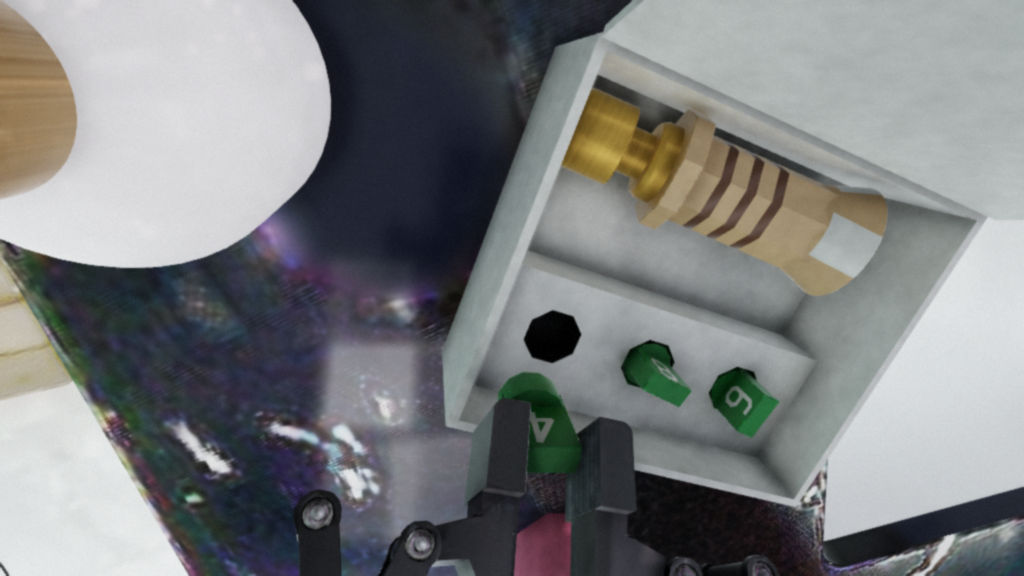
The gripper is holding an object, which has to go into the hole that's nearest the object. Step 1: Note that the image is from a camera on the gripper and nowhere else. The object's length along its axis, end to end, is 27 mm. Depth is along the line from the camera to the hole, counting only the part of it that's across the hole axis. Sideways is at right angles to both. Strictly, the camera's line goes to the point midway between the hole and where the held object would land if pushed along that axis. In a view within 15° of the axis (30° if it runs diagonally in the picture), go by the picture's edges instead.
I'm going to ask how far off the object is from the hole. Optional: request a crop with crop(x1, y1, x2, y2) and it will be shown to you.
crop(420, 250, 670, 500)
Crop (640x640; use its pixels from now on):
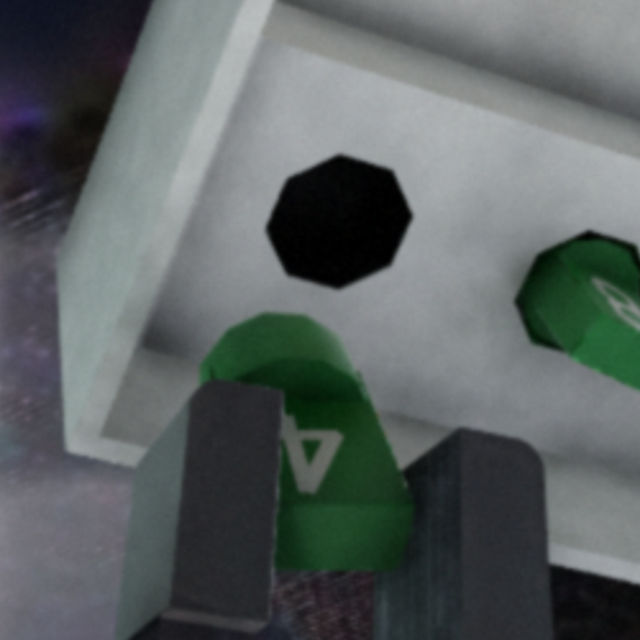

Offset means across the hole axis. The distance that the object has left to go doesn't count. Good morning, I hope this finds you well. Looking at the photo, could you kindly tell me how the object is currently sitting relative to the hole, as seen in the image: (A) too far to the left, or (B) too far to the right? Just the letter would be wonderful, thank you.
A

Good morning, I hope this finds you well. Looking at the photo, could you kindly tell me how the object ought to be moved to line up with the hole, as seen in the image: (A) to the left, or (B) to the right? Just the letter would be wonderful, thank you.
B

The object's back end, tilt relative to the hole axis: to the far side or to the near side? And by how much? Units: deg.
Near side, 2 degrees

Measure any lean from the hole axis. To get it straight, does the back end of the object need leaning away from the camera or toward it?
Away from the camera
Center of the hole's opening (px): (340, 223)
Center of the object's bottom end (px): (272, 372)
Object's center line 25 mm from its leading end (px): (317, 523)
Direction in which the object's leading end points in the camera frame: [-0.13, -0.33, 0.93]
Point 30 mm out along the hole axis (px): (401, 348)
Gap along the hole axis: 31.6 mm
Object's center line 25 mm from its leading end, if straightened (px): (321, 529)
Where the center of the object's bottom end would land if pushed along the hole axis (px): (229, 235)
